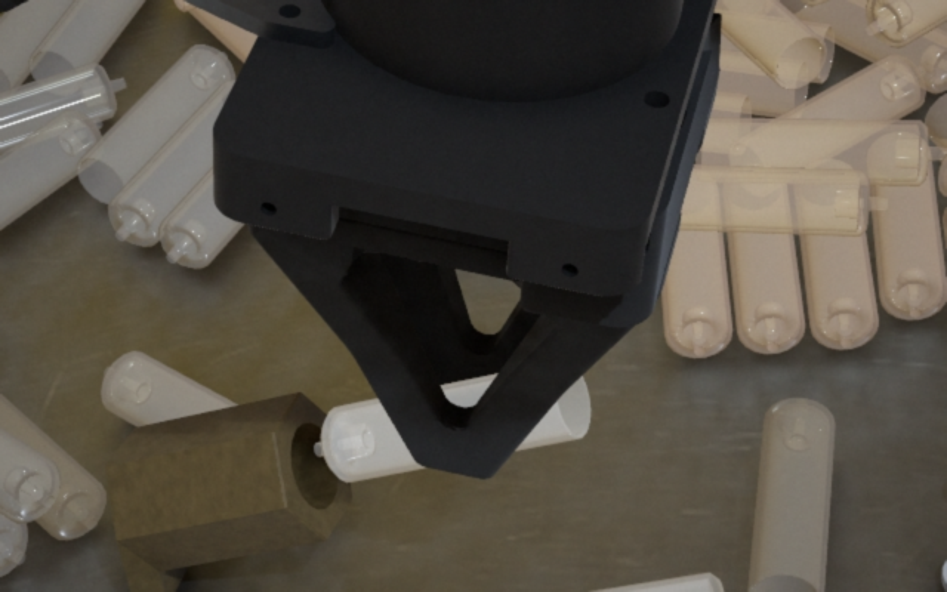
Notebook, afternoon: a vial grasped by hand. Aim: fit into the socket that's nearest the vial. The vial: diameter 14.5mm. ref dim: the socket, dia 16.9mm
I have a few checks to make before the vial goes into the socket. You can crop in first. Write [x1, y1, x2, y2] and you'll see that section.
[220, 380, 410, 570]
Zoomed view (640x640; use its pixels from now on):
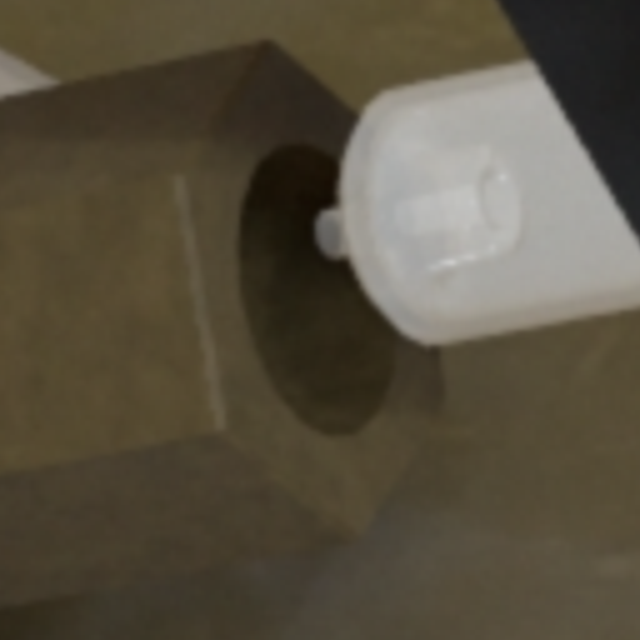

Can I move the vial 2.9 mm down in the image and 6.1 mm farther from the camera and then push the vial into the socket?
Yes. It's already straight, so go ahead.

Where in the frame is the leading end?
[328, 234]

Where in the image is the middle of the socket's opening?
[318, 289]

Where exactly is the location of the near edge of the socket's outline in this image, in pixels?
[242, 304]

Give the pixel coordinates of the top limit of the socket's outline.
[289, 141]

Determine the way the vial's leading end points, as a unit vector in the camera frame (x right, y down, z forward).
[-0.87, 0.19, 0.45]

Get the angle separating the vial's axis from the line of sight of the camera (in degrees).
59

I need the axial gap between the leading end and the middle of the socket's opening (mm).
4.9

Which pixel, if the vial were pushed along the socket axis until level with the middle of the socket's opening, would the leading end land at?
[253, 249]
